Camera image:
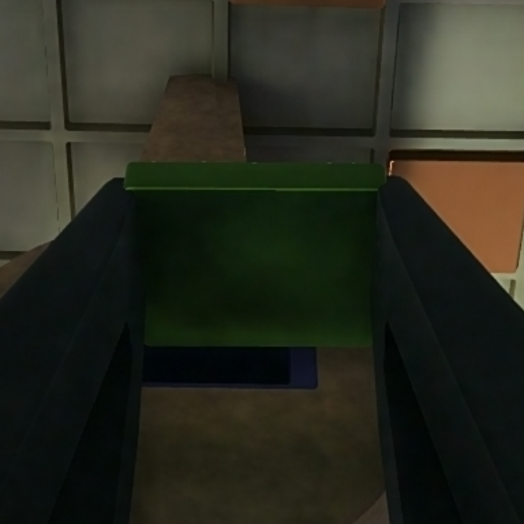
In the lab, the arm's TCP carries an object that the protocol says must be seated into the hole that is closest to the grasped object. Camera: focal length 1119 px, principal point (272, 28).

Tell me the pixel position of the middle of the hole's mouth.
(169, 362)
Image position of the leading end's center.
(258, 333)
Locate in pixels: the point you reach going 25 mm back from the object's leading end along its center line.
(260, 183)
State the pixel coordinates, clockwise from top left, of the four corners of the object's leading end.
(145, 319), (371, 320), (374, 348), (142, 347)
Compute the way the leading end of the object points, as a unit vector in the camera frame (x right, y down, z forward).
[-0.02, 0.77, 0.64]
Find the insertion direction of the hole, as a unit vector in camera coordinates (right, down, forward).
[-0.02, 0.90, 0.44]
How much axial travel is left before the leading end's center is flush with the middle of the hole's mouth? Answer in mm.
8.1 mm
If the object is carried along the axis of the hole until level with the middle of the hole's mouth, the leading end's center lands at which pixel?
(257, 387)
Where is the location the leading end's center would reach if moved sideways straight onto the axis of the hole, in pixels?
(167, 309)
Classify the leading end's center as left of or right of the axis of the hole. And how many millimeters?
Right, 10.4 mm
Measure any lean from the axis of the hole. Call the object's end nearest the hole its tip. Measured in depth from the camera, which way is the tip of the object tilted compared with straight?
Away from the camera
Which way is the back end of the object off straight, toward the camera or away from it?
Toward the camera, by 13°.
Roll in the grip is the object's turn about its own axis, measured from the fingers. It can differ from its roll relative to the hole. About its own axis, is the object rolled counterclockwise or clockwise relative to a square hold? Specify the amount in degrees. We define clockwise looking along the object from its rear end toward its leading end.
0°
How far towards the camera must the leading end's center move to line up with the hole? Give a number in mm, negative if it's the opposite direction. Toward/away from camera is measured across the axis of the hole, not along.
-4.4
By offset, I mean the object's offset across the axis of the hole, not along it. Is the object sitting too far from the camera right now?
No
